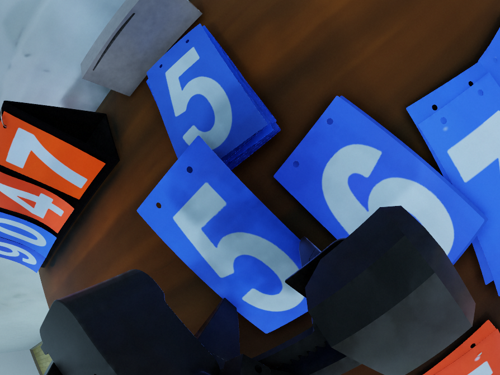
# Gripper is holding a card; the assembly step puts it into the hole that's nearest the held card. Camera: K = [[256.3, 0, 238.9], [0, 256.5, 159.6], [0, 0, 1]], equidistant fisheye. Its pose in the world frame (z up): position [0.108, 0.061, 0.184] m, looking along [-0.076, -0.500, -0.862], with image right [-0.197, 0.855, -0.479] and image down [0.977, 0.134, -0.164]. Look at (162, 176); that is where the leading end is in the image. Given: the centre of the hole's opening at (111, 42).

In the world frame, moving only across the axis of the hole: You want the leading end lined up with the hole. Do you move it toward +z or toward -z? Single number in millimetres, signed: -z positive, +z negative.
-8.6

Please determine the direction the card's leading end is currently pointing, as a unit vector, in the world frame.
[-0.55, -0.75, 0.37]

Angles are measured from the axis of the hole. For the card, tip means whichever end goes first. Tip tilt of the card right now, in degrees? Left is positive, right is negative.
+19°

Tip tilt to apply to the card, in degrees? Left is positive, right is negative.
-19°

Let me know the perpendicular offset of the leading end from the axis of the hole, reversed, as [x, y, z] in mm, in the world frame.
[-2.7, 2.6, 8.6]

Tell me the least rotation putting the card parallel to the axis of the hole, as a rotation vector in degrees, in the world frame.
[16, -15, -7]

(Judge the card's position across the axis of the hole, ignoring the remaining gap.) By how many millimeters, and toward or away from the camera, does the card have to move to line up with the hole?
9.1 mm toward the camera.

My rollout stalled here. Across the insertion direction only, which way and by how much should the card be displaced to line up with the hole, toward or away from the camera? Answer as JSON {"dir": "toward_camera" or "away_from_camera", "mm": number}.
{"dir": "toward_camera", "mm": 9.1}

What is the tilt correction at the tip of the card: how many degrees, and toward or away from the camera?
13° away from the camera

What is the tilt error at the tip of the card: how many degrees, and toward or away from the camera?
13° toward the camera
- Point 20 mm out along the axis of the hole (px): (114, 50)
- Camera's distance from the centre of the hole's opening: 30.0 cm
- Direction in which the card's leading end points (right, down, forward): [-0.71, -0.70, 0.09]
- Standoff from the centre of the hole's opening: 174.7 mm
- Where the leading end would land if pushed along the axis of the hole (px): (115, 47)
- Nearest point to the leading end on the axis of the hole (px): (156, 171)
